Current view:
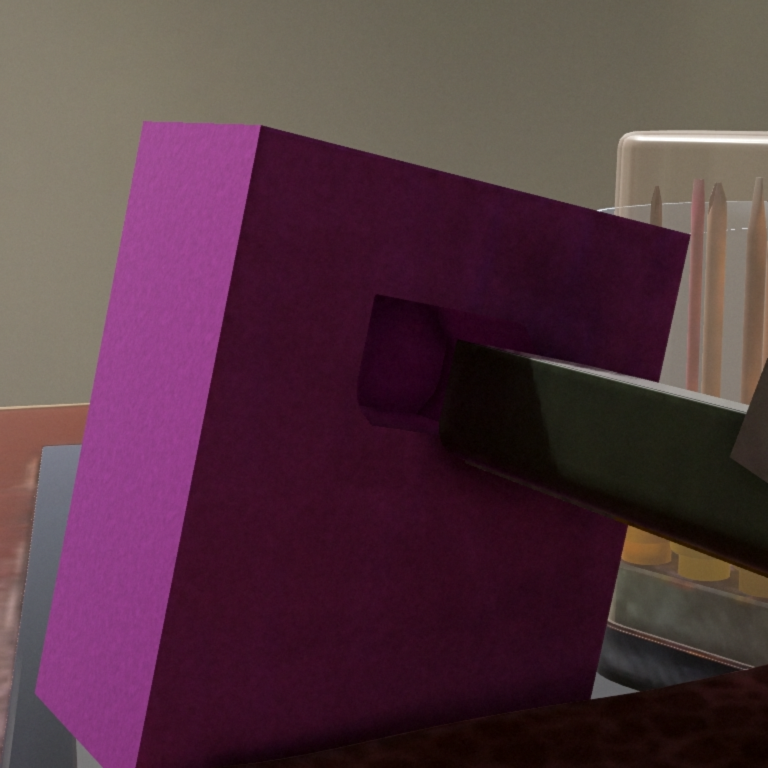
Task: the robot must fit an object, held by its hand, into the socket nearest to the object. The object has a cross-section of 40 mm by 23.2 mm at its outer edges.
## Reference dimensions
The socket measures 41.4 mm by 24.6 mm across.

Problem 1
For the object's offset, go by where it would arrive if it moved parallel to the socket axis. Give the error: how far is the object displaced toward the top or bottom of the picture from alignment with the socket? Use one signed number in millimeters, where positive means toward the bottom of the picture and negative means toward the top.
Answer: +3.0 mm

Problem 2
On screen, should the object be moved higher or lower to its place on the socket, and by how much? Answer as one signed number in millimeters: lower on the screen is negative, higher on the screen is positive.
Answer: +3.0 mm

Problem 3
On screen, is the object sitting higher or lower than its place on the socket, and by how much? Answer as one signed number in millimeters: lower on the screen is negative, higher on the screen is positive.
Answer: -3.0 mm

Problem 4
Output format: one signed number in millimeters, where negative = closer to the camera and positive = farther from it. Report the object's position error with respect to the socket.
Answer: 19.2

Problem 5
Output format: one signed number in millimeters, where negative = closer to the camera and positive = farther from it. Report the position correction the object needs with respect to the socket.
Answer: -19.2
